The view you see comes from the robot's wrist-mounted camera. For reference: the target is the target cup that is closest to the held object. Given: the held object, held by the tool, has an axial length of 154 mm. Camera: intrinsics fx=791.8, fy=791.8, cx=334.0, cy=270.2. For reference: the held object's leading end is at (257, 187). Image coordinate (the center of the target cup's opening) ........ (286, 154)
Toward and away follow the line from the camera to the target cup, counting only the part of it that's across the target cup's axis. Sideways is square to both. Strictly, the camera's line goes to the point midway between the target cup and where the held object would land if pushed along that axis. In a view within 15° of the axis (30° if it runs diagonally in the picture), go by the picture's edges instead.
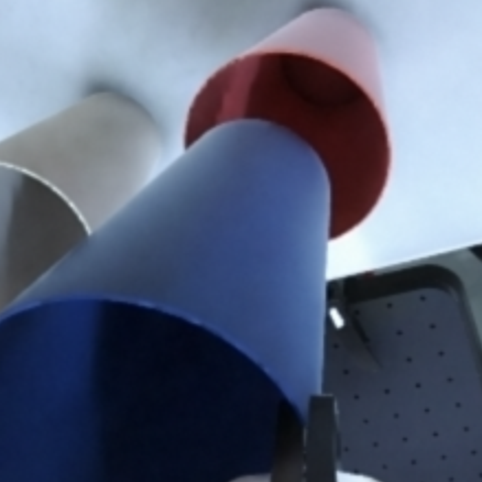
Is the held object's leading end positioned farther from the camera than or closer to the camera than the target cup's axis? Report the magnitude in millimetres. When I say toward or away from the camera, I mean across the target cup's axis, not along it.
6.9 mm farther
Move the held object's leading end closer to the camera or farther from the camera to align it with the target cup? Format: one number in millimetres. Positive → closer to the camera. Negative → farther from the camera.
+6.9
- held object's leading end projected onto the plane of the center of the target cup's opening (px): (269, 162)
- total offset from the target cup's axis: 8.7 mm
